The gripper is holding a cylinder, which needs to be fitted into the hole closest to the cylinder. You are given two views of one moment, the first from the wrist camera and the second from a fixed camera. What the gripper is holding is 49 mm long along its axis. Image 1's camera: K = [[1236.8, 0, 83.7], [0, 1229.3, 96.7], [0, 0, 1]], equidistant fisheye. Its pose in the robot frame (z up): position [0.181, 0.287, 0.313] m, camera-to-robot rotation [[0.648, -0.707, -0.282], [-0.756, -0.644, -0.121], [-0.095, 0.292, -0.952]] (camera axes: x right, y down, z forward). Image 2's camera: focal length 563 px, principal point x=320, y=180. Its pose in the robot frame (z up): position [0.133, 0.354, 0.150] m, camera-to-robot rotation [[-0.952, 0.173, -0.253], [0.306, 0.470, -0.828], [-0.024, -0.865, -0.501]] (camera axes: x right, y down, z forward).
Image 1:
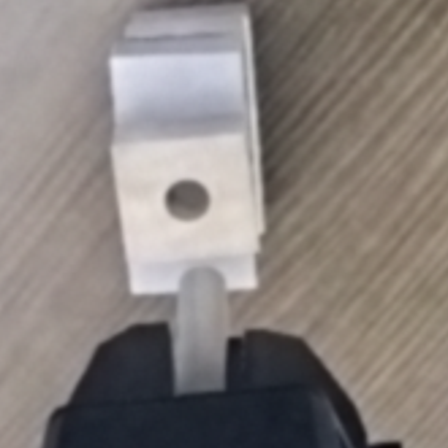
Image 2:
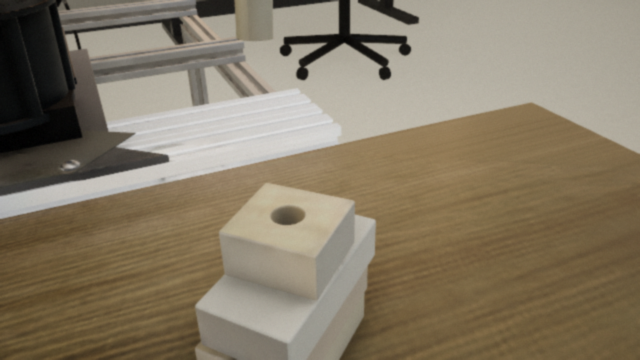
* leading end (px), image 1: x=202, y=286
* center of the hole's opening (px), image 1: x=187, y=201
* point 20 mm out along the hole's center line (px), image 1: x=185, y=237
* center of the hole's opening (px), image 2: x=287, y=214
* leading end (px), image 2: x=254, y=38
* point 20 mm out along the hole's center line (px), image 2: x=283, y=152
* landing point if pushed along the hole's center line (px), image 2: x=269, y=218
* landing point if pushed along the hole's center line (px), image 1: x=203, y=184

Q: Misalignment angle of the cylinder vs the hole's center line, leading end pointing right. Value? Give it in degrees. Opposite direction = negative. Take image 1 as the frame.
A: -2

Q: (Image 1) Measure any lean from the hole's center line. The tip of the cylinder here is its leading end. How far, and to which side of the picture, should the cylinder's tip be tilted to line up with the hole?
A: 2° to the right

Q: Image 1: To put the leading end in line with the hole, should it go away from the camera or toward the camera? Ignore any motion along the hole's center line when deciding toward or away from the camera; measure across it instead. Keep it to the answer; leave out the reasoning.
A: away

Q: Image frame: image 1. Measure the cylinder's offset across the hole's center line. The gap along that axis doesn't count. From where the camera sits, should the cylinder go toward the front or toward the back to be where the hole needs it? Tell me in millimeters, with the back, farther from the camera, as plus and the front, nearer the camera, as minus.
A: +3.9 mm

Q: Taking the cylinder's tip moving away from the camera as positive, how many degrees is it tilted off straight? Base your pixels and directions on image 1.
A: -7°

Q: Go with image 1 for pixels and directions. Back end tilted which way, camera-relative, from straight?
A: Away from the camera.

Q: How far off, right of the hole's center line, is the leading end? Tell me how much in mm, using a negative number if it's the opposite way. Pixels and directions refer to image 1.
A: 3.5

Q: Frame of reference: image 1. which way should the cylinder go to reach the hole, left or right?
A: left
